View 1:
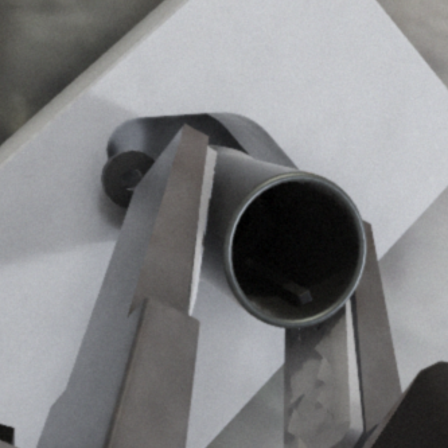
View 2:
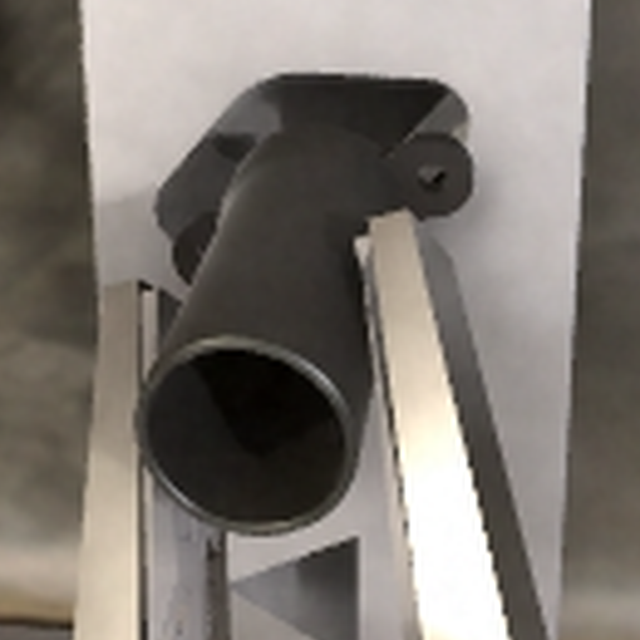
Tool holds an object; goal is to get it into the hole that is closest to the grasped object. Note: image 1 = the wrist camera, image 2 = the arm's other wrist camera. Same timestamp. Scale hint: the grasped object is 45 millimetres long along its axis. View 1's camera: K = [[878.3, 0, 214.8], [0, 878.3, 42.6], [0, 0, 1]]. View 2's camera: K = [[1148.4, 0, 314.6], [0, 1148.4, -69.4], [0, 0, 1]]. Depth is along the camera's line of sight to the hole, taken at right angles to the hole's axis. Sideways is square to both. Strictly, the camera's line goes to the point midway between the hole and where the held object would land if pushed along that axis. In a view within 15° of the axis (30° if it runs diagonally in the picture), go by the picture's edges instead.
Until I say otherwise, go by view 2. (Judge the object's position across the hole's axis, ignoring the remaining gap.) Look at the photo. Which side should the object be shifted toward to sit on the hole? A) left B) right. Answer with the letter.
A

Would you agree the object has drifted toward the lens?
No

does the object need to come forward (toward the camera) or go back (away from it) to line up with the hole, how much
forward, 4 mm

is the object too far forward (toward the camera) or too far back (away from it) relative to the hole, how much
too far back, 4 mm
